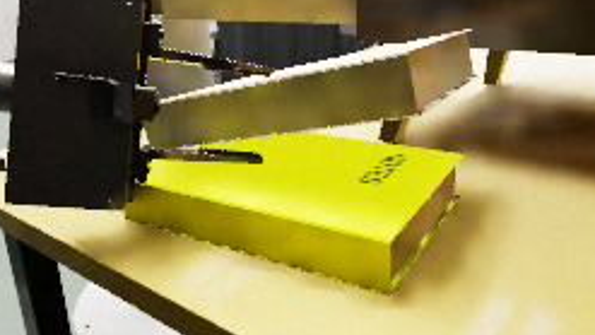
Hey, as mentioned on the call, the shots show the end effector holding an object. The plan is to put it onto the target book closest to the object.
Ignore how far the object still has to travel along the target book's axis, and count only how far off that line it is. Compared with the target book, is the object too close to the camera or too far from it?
Too far

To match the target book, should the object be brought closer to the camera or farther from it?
Closer

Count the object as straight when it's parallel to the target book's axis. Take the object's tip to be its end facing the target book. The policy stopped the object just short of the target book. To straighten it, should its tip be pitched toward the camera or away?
Its tip should be pitched away from the camera.

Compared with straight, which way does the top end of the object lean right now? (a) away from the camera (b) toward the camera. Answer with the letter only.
a

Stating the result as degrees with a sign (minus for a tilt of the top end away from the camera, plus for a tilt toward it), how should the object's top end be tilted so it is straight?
+9°

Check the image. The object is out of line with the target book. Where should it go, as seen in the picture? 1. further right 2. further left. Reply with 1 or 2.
2

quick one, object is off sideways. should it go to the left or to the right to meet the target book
to the left

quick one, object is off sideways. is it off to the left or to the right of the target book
to the right

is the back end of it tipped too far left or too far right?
left

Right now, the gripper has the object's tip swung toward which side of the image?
Right
